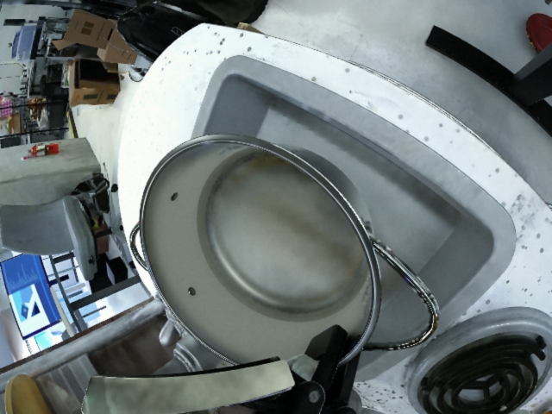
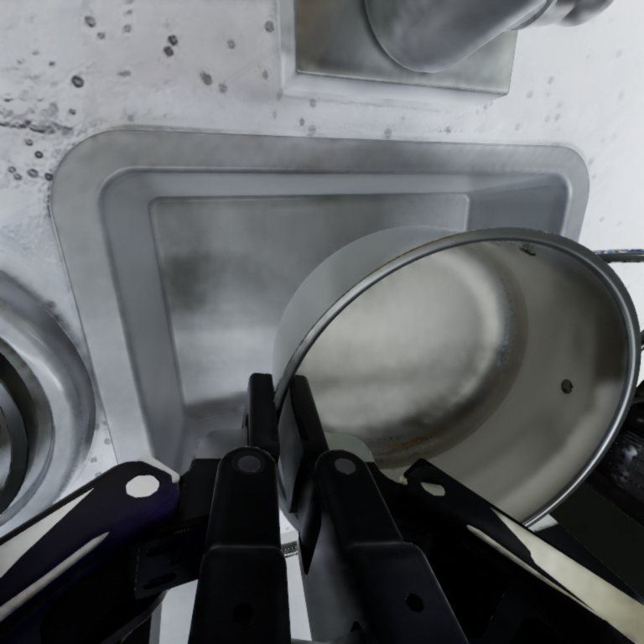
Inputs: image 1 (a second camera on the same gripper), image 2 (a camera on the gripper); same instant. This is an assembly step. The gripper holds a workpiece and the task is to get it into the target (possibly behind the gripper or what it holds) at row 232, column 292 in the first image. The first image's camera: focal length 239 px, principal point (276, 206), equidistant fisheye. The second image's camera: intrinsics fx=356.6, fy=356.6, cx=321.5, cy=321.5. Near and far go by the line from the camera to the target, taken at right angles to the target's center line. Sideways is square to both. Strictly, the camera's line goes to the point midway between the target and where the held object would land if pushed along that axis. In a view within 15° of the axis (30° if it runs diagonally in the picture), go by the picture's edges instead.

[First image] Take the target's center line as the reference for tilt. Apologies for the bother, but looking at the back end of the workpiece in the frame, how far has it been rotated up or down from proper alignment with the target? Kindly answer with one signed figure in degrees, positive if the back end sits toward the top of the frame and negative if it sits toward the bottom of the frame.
-7°

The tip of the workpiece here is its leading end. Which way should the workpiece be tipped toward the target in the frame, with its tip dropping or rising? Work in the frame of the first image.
dropping

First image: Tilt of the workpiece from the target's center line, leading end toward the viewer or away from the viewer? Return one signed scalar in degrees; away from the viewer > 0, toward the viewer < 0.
5

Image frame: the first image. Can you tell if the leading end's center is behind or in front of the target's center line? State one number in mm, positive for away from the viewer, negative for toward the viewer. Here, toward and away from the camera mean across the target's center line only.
0.8

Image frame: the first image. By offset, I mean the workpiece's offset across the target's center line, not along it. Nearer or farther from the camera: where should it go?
nearer
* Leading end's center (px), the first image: (281, 236)
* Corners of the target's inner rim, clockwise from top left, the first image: (225, 68), (503, 242), (349, 375), (177, 221)
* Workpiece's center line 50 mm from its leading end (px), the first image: (241, 273)
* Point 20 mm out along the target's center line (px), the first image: (277, 241)
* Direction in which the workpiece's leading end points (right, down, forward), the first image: [0.41, -0.26, 0.87]
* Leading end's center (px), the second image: (394, 349)
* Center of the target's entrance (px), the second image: (379, 340)
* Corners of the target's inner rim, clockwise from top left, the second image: (91, 170), (576, 173), (522, 424), (166, 520)
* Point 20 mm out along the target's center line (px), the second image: (399, 356)
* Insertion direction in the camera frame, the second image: [-0.32, -0.32, 0.89]
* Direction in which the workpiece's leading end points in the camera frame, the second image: [-0.19, -0.37, 0.91]
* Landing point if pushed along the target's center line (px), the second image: (382, 339)
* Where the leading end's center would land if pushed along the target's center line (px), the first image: (290, 230)

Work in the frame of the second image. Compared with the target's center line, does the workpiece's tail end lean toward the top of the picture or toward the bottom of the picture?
Down

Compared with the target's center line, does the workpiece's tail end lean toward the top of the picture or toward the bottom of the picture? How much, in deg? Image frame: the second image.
Down, 7°
